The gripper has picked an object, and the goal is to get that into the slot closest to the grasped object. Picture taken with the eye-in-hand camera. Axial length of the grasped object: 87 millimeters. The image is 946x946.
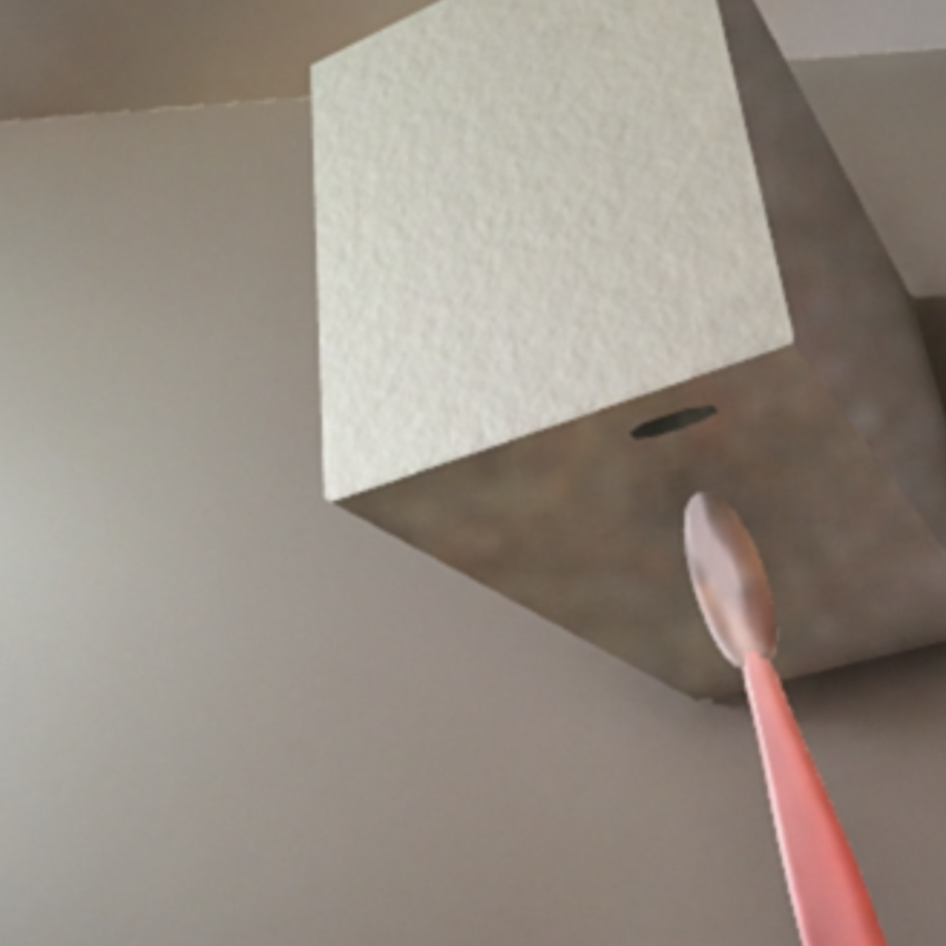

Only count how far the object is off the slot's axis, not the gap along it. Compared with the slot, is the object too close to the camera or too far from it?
Too far
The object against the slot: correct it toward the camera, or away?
toward the camera
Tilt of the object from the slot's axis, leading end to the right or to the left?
Left
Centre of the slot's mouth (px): (673, 422)
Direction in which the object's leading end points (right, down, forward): [-0.22, -0.85, 0.49]
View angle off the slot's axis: 63 degrees
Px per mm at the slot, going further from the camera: 5.4
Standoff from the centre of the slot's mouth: 2.0 mm
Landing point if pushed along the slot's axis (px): (697, 476)
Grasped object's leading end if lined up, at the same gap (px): (677, 442)
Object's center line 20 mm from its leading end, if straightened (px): (739, 710)
